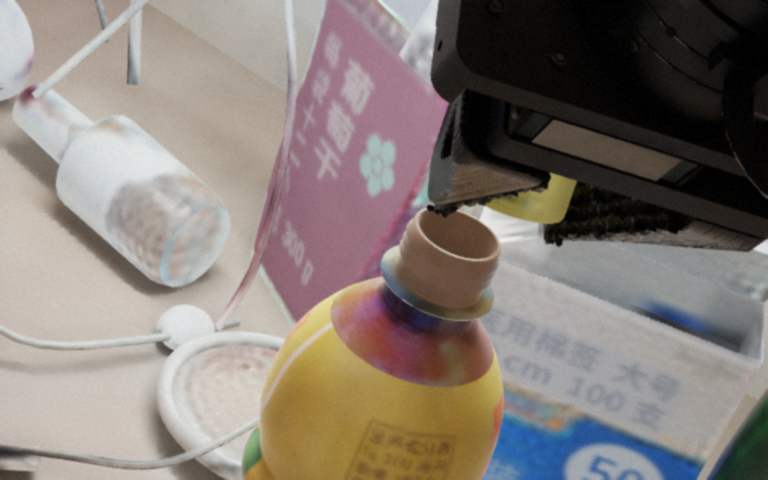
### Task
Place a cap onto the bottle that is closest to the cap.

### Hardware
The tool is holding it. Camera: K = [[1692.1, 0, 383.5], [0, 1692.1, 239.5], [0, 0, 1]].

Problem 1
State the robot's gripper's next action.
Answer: Swing the cap's tail end 3 degrees right and 12 degrees closer to the camera, pivoting on its lower end. Move the cap 0.79 cm left and 1.53 cm farther from the camera. Then slide it straight on.
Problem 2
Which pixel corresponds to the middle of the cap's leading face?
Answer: (506, 197)
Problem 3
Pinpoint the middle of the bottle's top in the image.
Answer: (458, 233)
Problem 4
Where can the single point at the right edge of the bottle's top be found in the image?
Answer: (501, 252)
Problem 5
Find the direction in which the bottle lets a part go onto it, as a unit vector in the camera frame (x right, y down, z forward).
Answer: [-0.32, 0.79, 0.52]
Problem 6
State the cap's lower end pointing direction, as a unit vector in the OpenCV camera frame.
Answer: [-0.32, 0.89, 0.32]
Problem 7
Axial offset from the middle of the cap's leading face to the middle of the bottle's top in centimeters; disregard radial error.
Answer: 2.43 cm
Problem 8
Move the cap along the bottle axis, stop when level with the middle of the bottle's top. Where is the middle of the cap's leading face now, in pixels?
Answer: (473, 272)
